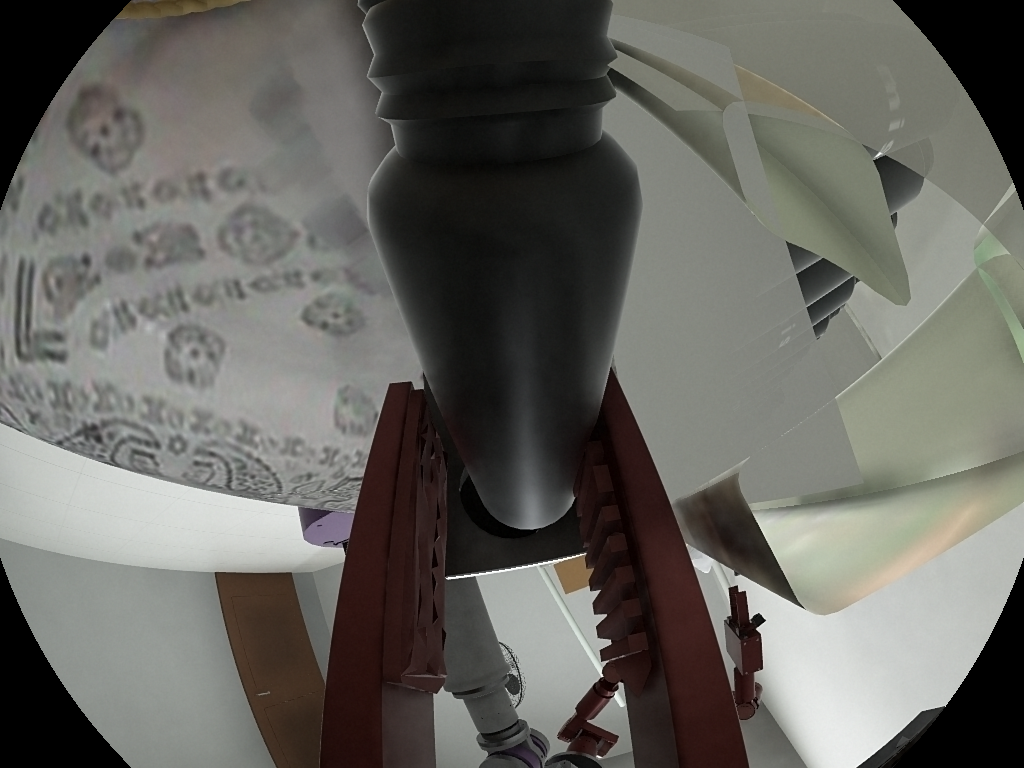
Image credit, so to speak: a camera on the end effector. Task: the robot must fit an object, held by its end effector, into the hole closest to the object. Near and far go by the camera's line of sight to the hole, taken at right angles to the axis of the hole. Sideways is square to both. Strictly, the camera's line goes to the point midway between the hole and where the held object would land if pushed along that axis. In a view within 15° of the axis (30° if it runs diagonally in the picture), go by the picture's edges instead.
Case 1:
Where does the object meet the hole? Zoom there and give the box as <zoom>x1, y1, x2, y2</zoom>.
<zoom>370, 80, 920, 630</zoom>
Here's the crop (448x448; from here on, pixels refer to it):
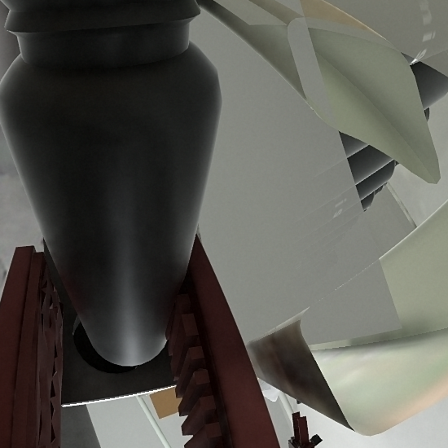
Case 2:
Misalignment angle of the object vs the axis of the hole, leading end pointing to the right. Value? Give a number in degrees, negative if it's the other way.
12
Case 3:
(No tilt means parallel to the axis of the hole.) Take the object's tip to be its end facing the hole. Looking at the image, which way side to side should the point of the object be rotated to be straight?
Left
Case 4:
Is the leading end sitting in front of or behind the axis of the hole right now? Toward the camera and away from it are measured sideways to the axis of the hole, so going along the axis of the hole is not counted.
Behind
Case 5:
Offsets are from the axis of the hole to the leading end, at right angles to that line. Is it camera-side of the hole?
No.
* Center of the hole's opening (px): (114, 332)
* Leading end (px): (129, 328)
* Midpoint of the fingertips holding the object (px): (109, 278)
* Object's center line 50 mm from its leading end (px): (120, 210)
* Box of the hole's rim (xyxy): [72, 294, 154, 373]
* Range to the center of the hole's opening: 9.2 cm
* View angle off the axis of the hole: 17°
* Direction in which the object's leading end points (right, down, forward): [0.06, 0.57, 0.82]
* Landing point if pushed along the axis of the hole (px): (126, 332)
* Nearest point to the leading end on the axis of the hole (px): (116, 328)
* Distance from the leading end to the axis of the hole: 4 mm
